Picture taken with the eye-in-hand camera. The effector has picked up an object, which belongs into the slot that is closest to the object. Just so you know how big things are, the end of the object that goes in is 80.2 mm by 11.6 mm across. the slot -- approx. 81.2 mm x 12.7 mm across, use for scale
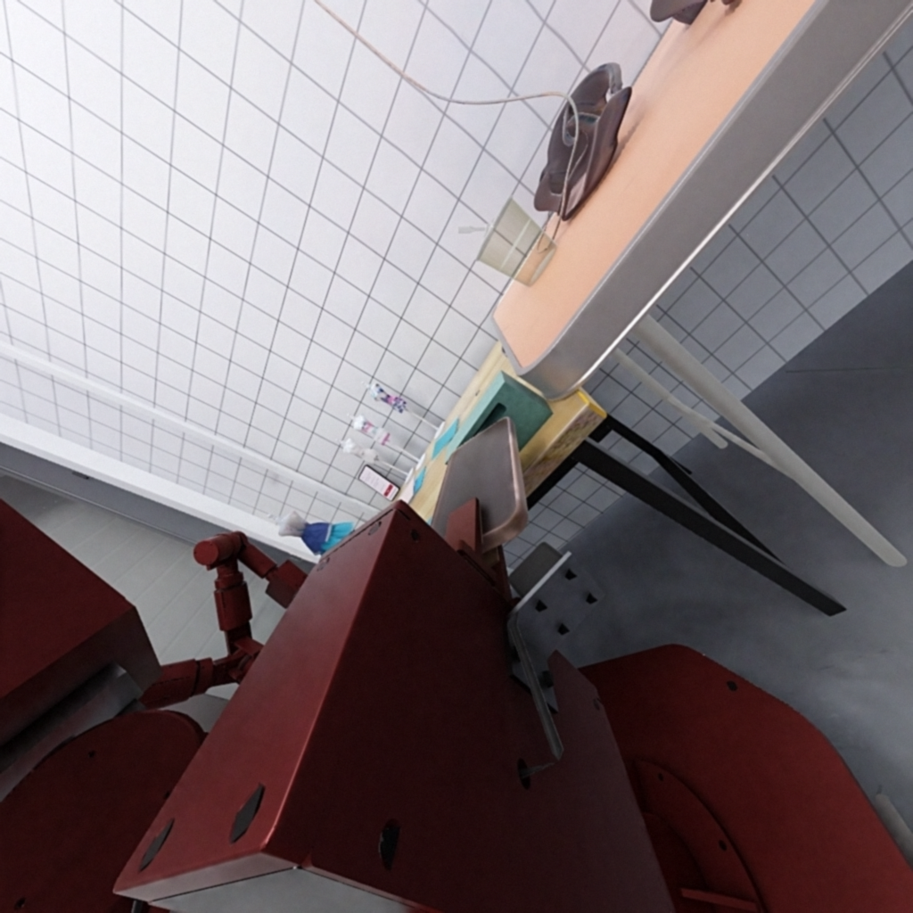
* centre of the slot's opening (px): [481, 433]
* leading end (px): [481, 437]
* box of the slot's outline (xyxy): [458, 401, 507, 460]
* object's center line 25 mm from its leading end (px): [479, 447]
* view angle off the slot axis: 27°
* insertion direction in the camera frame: [0.04, -0.53, 0.85]
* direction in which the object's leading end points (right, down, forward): [0.12, -0.48, 0.87]
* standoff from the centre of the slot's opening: 15.7 mm
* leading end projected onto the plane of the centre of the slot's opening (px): [480, 430]
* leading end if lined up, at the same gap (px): [482, 439]
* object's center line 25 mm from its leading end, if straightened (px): [481, 449]
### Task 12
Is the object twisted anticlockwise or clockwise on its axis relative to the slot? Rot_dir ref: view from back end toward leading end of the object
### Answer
clockwise
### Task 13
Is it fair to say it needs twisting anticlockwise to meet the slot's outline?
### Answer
Yes
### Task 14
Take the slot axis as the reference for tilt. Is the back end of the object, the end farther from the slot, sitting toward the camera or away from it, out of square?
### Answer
Toward the camera
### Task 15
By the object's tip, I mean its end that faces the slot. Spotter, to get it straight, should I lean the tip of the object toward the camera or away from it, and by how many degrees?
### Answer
Toward the camera, 4°
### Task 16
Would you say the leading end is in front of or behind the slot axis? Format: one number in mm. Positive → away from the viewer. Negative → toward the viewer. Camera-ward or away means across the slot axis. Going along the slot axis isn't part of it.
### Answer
-3.2
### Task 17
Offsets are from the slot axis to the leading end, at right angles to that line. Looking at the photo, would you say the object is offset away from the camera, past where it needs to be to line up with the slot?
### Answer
No
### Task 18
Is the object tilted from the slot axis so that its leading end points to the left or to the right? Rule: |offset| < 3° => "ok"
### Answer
right
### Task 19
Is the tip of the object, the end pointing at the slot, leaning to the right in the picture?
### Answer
Yes
